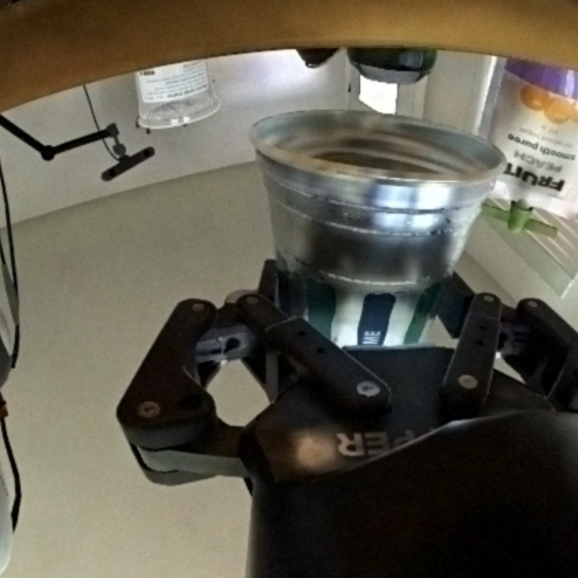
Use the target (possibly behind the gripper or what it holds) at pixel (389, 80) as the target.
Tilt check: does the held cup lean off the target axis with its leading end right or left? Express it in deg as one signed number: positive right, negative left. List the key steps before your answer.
Leading end at [379, 130]
50 mm back along its center line: [365, 245]
If it were straight, that would be at [367, 233]
The difference has a component of 0.5 px left
At about 2.26 px/mm, that's 0.5 / 2.26 = 0.2 mm
Its back end leans asin(0.2 / 50) = 0° that way
=> 0
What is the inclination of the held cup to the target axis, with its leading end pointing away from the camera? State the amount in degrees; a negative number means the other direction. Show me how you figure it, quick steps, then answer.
Leading end at [379, 130]
50 mm back along its center line: [365, 245]
If it were straight, that would be at [367, 233]
The difference has a component of 14.6 px toward the camera
At about 1.49 px/mm, that's 14.6 / 1.49 = 9.8 mm
Its back end leans asin(9.8 / 50) = 11° that way, so its leading end points away from the camera
=> 11
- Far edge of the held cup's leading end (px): [381, 111]
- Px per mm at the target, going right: 2.9
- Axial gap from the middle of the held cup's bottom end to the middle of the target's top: 19.3 mm
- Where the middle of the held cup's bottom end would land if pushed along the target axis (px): [383, 80]
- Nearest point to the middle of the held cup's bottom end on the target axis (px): [384, 130]
